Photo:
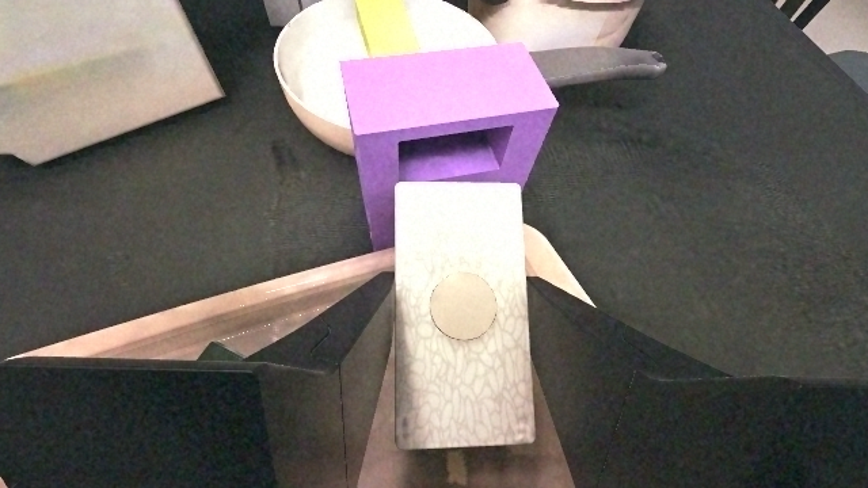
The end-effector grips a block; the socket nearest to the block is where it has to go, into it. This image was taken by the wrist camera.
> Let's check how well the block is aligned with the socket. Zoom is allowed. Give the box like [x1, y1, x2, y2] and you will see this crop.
[260, 0, 730, 470]
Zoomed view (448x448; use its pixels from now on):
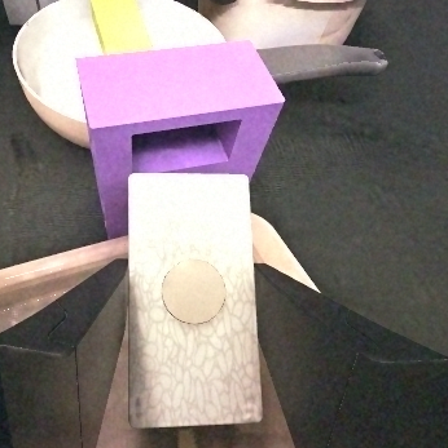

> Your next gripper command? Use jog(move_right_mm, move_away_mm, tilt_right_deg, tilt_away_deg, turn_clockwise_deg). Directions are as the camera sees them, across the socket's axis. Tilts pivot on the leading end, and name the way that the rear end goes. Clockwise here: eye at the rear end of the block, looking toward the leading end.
jog(3.8, 1.1, 17, -14, 1)

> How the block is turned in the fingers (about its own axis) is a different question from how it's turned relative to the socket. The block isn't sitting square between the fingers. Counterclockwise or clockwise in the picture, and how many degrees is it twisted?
Clockwise, 3.3°

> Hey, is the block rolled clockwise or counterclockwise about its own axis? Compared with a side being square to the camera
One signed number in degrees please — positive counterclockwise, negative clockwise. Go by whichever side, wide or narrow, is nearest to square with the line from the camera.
-8.7
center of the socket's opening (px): (184, 149)
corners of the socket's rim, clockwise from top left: (131, 135), (242, 119), (228, 161), (132, 176)
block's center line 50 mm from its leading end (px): (189, 342)
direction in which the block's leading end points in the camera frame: [-0.02, -0.98, 0.20]
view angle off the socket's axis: 51.2 deg

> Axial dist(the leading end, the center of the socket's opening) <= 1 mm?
no
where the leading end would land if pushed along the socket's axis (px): (173, 151)
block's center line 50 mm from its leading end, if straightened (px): (236, 333)
